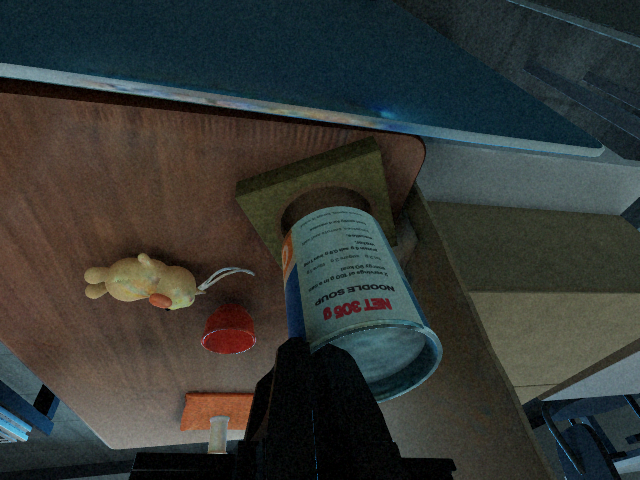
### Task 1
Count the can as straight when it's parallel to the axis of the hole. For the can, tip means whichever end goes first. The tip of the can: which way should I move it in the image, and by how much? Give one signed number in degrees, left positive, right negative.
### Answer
-2°

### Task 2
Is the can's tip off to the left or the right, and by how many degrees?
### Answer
The left, 2°

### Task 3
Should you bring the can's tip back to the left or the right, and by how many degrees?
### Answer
The right, 2°

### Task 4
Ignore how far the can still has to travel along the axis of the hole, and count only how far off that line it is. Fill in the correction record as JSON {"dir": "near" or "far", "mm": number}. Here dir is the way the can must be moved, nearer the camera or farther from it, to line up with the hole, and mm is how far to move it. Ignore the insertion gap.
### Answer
{"dir": "far", "mm": 6}

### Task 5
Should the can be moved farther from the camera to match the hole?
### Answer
Yes

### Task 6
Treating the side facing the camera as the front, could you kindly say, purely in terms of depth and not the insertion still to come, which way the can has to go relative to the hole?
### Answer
Toward the back

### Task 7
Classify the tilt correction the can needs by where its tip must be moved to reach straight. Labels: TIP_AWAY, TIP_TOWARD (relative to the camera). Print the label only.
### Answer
TIP_TOWARD

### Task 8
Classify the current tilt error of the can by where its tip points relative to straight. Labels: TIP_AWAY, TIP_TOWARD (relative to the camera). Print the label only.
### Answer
TIP_AWAY

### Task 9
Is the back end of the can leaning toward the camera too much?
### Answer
Yes
